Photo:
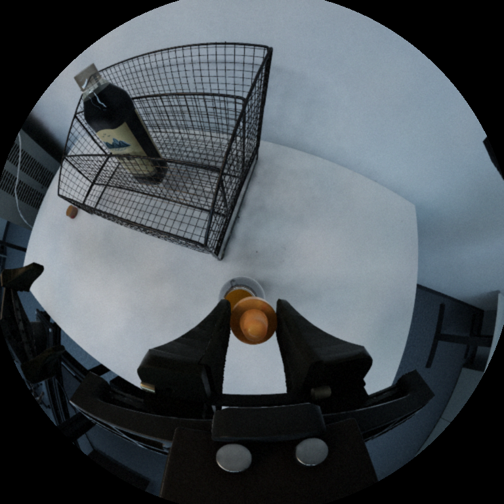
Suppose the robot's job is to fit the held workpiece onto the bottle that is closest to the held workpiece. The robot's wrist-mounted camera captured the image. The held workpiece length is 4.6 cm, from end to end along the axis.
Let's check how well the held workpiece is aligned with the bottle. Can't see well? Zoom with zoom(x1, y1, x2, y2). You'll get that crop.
zoom(190, 260, 300, 370)
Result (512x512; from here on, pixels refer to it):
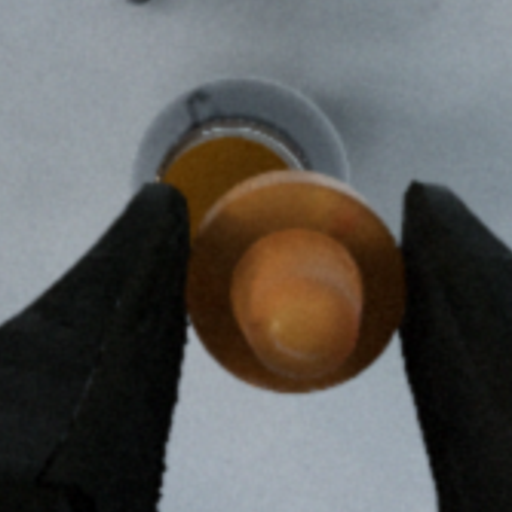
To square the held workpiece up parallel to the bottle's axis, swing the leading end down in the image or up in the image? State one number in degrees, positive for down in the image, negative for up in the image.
-1
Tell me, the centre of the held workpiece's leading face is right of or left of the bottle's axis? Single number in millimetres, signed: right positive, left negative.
+10.0
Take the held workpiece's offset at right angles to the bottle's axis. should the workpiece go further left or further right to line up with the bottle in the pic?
further left
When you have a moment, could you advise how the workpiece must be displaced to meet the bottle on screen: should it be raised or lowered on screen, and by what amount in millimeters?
Raised, 8.1 mm
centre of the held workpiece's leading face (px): [292, 269]
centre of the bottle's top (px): [230, 208]
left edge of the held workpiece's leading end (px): [190, 268]
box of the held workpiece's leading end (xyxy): [190, 170, 392, 364]
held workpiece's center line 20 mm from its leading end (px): [296, 292]
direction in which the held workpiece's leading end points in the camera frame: [-0.02, 0.21, 0.98]
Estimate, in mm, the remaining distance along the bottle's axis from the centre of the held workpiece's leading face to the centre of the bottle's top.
Hard to tell from nearly end-on: roughly 13 to 28 mm. A look from the side would help.
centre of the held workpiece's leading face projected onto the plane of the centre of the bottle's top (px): [288, 254]
